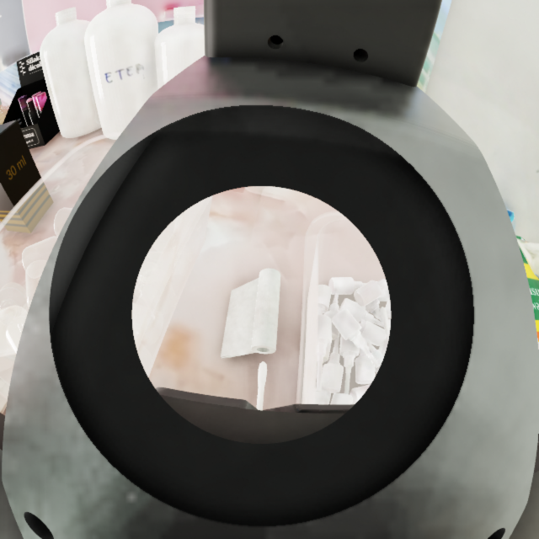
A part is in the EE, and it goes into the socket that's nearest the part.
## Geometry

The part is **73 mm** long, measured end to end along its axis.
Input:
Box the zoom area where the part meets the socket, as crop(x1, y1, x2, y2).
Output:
crop(210, 300, 310, 400)
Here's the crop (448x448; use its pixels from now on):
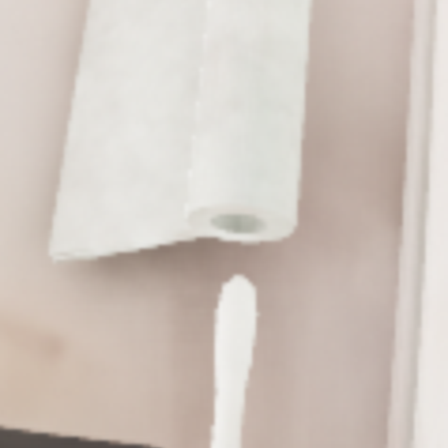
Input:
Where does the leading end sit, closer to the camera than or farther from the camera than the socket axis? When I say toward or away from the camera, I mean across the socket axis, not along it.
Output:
closer
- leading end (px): [239, 277]
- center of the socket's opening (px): [240, 224]
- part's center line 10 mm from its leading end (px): [232, 365]
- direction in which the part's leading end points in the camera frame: [0.07, -0.80, 0.59]
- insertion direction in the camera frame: [0.07, -0.80, 0.59]
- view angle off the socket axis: 71°
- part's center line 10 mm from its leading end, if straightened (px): [232, 365]
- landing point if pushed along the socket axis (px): [245, 210]
